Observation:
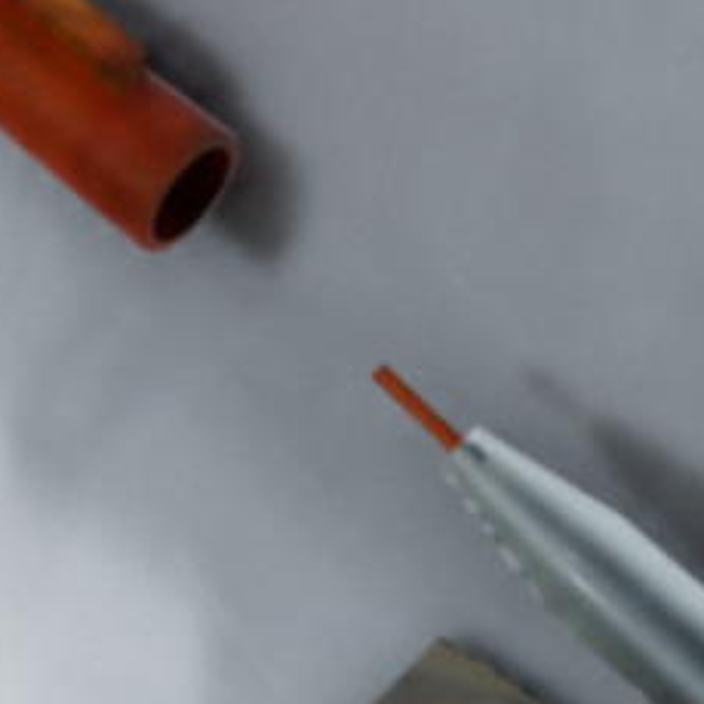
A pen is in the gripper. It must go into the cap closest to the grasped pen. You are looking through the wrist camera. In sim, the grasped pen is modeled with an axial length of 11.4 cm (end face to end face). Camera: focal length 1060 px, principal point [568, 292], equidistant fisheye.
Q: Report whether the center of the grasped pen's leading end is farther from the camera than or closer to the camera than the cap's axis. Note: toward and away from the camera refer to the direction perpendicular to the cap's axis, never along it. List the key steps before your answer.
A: Leading end at [377, 370], cap at [191, 194]
Gap along the axis ≈ 22.7 mm
Pushed straight in, it lands at [148, 193]
Its miss has a component of 35.2 px closer to the camera
Scale that way ≈ 4.86 px/mm
Offset = 35.2 / 4.86 = 7.2 mm
So: closer

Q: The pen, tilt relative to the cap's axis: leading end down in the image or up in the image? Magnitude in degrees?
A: 7° up

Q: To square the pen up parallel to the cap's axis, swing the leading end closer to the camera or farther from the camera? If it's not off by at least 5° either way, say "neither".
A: neither

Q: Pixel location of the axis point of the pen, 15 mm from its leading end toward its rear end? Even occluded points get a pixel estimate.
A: [529, 513]

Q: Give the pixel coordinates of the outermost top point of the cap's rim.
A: [226, 149]

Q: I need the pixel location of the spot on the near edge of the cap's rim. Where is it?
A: [174, 180]

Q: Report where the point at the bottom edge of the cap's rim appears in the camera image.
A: [157, 241]

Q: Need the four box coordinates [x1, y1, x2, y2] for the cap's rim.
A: [152, 146, 229, 242]

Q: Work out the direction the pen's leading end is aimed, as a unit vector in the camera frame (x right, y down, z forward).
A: [-0.73, -0.67, 0.07]

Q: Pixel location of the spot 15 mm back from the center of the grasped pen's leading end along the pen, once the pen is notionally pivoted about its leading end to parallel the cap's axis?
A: [546, 493]

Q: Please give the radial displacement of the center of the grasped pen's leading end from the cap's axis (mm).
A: 7.5

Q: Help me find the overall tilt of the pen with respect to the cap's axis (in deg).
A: 7
